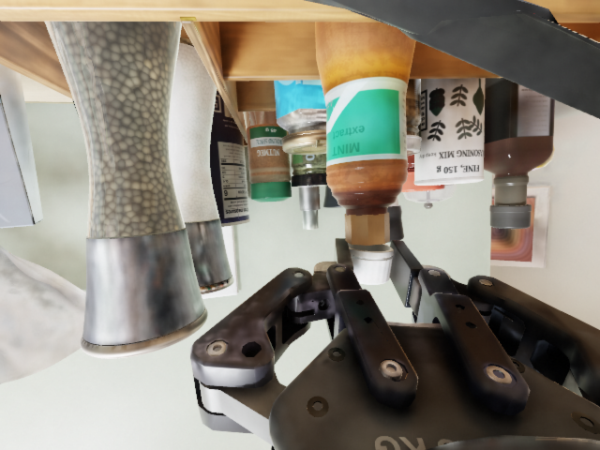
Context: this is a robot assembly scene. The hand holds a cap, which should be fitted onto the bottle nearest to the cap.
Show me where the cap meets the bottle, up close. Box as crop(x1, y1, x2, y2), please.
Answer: crop(310, 210, 410, 310)
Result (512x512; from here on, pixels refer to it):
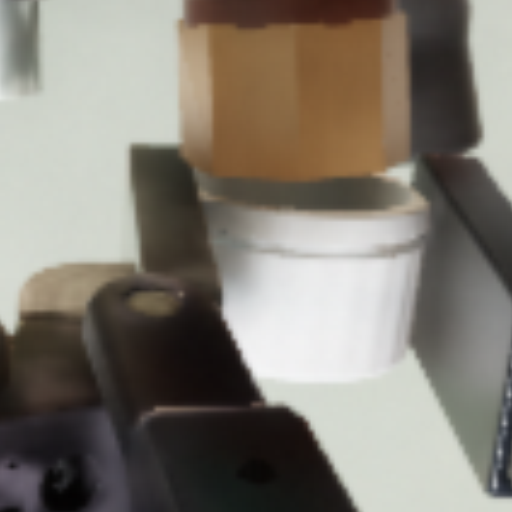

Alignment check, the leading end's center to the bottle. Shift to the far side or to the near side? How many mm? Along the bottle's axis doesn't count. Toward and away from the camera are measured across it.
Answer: Hard to tell from this view: probably between 9.0 mm to the near side and 4.0 mm to the far side. A closer look or another angle would help.

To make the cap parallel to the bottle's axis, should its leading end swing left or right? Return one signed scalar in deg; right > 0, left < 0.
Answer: -6

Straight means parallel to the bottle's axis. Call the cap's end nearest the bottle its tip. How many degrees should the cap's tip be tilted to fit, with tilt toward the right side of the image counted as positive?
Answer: -6°

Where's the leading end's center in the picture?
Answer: [296, 184]

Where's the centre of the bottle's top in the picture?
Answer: [293, 160]

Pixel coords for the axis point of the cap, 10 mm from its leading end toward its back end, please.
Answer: [290, 267]

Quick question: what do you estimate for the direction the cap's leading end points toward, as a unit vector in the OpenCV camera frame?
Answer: [0.04, -0.99, -0.15]

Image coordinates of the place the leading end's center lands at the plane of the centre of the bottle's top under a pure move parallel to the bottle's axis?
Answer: [295, 152]
